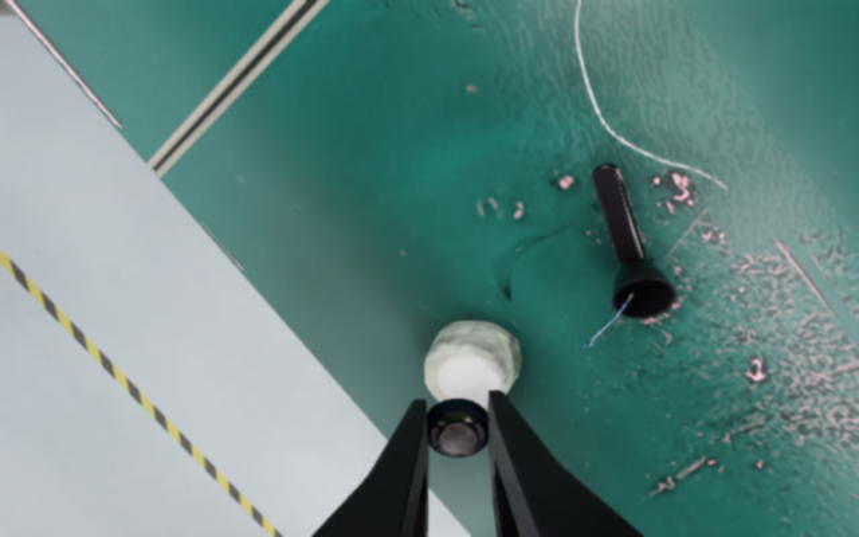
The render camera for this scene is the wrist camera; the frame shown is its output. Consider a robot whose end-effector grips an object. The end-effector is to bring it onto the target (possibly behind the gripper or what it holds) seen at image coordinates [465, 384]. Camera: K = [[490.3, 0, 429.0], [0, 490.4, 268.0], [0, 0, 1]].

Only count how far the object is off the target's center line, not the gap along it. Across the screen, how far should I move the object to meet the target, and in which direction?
1 mm to the left

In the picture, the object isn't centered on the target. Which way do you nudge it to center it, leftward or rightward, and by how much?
Leftward, 1 mm

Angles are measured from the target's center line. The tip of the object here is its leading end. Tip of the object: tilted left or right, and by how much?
Left by 13°

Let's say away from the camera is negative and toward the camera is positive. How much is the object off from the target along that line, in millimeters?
+2 mm

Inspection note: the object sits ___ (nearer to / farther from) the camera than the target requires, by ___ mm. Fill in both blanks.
Nearer to, 2 mm

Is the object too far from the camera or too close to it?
Too close to the camera, by 2 mm.

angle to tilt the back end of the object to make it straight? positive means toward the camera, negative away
-3°

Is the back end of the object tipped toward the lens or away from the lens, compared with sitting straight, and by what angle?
Toward the lens, 3°

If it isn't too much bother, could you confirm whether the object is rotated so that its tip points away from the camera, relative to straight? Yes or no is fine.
Yes
